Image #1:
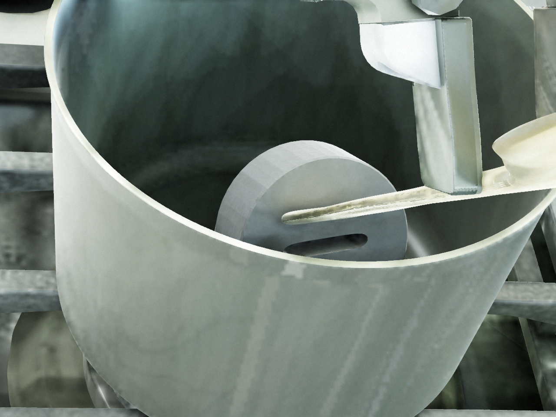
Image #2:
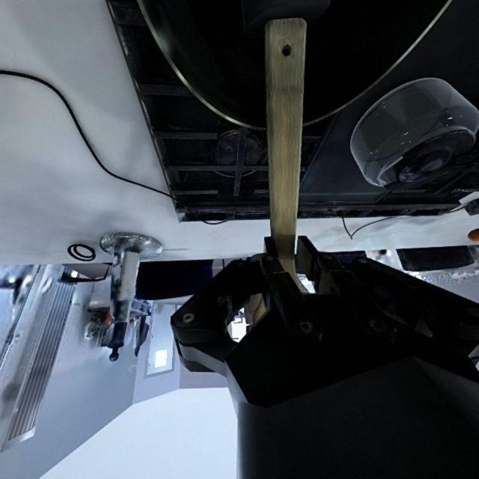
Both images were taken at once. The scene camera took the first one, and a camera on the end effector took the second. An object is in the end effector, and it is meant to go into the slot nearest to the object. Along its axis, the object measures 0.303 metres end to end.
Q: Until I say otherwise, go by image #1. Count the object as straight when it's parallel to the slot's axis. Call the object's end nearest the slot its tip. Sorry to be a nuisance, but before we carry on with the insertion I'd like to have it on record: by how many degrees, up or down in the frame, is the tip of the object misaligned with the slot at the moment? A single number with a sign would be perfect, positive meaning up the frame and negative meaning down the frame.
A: -20°

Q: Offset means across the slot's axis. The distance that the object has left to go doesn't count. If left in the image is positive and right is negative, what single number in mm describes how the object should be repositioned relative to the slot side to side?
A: -2.6 mm

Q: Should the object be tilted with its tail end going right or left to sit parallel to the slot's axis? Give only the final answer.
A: Right

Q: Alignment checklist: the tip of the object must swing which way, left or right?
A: left

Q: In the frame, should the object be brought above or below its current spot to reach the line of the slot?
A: Below

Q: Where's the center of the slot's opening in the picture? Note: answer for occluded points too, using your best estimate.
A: (325, 245)

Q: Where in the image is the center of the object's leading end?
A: (322, 214)

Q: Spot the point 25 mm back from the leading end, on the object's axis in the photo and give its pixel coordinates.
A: (344, 208)

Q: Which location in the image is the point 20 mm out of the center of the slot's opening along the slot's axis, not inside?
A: (351, 264)

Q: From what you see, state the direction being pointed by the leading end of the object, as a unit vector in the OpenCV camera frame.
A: [-0.24, 0.07, 0.97]

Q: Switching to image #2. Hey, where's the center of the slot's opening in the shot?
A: (284, 20)

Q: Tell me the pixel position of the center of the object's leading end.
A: (285, 21)

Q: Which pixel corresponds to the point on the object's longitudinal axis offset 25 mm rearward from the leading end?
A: (285, 64)

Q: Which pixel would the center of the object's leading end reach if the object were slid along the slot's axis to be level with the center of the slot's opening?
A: (284, 14)

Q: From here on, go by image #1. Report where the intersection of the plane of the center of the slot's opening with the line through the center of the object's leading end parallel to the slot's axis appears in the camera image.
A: (318, 211)
